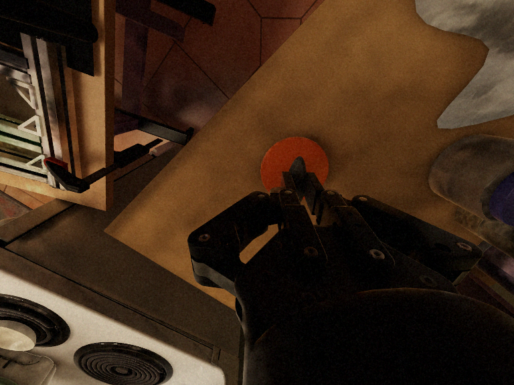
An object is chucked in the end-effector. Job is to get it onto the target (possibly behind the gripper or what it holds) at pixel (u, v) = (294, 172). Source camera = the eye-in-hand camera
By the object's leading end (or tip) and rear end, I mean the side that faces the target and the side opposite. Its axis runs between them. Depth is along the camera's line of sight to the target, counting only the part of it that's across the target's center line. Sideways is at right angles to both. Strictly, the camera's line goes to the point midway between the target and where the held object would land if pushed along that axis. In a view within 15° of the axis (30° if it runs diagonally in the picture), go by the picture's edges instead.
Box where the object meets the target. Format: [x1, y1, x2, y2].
[200, 80, 350, 230]
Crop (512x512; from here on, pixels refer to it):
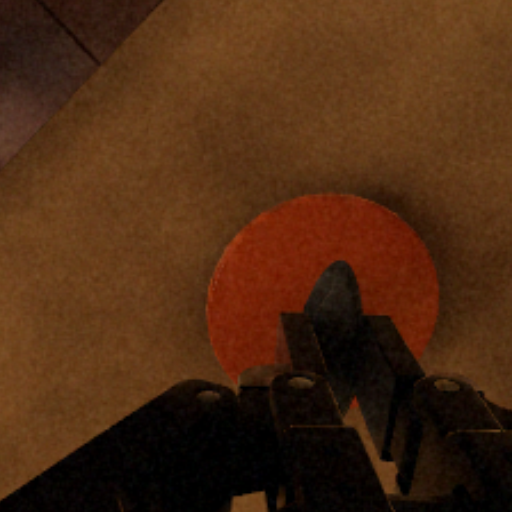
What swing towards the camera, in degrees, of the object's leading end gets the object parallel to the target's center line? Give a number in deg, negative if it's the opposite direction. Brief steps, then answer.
If it were straight, the object would be seen about 27° from end-on
It's seen about 25° from end-on
Its rear end leans 27 - 25 = 2° closer to the camera, so its leading end points farther from the camera
Answer: +2
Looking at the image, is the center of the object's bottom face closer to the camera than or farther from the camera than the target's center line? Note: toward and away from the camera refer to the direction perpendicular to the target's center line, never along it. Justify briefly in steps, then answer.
Leading end at (326, 353), target at (322, 315)
Gap along the axis ≈ 47.4 mm
Pushed straight on, it lands at (301, 294)
Its miss has a component of 28.1 px closer to the camera
Scale that way ≈ 2.77 px/mm
Offset = 28.1 / 2.77 = 10.1 mm
Answer: Closer
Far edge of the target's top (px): (363, 406)
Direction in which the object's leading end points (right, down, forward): [0.02, -0.43, 0.90]
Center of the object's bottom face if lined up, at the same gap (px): (353, 378)
